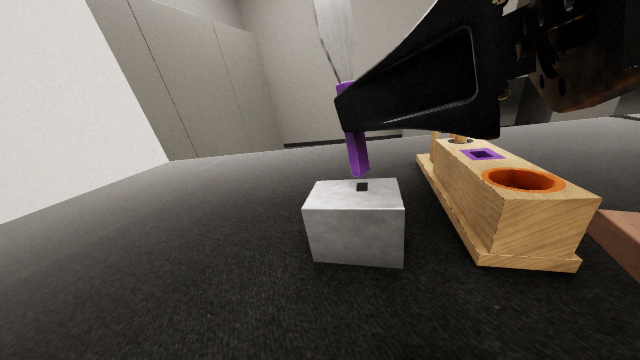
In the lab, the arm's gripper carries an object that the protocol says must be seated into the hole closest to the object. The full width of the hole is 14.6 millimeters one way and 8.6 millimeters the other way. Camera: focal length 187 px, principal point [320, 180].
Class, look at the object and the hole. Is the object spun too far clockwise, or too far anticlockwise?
clockwise

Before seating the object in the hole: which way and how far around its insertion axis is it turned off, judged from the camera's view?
clockwise 27°

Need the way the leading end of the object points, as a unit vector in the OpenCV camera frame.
[0.23, 0.90, 0.36]

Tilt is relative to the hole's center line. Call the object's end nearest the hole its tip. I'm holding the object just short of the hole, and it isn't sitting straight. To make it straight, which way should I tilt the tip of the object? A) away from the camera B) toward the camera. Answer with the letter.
A

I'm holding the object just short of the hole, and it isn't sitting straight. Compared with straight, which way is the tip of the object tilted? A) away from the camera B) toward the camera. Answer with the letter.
B

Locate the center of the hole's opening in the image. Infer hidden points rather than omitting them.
[361, 186]

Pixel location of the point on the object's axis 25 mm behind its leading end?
[355, 140]

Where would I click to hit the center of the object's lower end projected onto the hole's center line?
[360, 173]

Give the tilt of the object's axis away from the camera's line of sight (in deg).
68°

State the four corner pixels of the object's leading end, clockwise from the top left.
[351, 177], [361, 169], [370, 170], [361, 178]

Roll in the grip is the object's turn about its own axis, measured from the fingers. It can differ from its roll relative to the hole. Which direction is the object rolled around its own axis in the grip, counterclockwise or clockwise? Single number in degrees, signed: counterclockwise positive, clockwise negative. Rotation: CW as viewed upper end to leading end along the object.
-6

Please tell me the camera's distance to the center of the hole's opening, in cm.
14.6 cm

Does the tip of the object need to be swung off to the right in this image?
No.

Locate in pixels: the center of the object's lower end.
[361, 173]

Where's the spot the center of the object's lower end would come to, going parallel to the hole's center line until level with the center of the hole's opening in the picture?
[362, 186]
